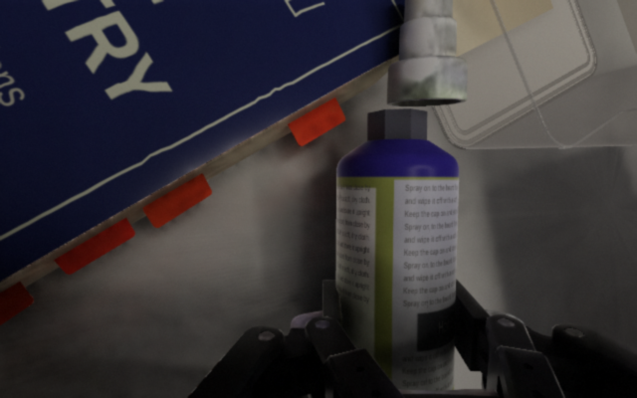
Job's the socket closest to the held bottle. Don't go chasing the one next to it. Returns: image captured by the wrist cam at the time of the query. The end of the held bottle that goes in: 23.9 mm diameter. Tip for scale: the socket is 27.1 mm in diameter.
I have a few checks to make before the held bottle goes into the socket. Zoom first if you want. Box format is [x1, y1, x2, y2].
[240, 20, 550, 330]
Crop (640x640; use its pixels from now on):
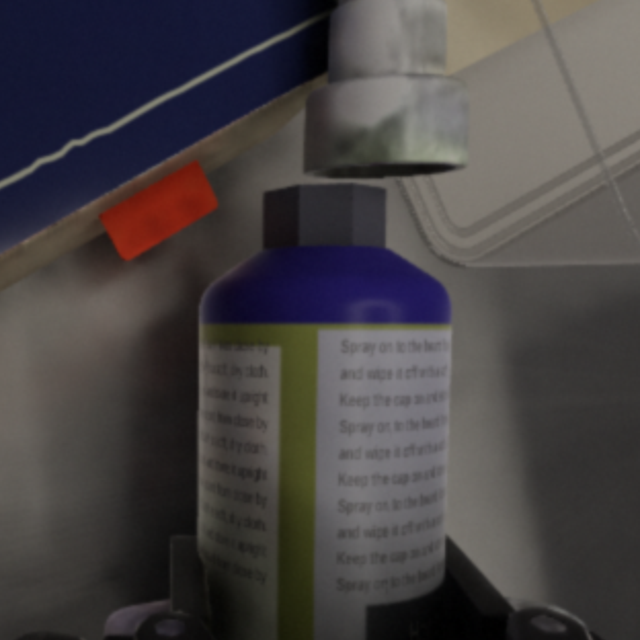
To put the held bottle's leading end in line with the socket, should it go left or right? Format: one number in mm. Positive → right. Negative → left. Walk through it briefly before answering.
Leading end at (322, 194), socket at (382, 171)
Gap along the axis ≈ 4.0 mm
Pushed straight in, it lands at (323, 174)
Its miss has a component of 59.5 px left
Scale that way ≈ 5.15 px/mm
Offset = 59.5 / 5.15 = 11.6 mm
So: 11.6
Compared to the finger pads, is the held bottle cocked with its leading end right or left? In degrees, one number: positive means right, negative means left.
1
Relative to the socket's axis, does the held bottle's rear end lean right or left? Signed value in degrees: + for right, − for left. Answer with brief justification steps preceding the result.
Leading end at (322, 194)
50 mm back along its center line: (319, 436)
If it were straight, that would be at (319, 431)
The difference has a component of 0.8 px right
At about 4.81 px/mm, that's 0.8 / 4.81 = 0.2 mm
Its rear end leans asin(0.2 / 50) = 0° that way
So: 0
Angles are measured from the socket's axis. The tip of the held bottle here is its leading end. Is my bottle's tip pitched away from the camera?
Yes.
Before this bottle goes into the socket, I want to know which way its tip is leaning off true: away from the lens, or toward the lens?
Away from the lens
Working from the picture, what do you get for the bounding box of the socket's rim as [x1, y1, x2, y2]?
[313, 162, 456, 177]
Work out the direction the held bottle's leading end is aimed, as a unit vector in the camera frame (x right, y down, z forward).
[0.00, -1.00, -0.06]
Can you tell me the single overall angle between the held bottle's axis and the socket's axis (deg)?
6
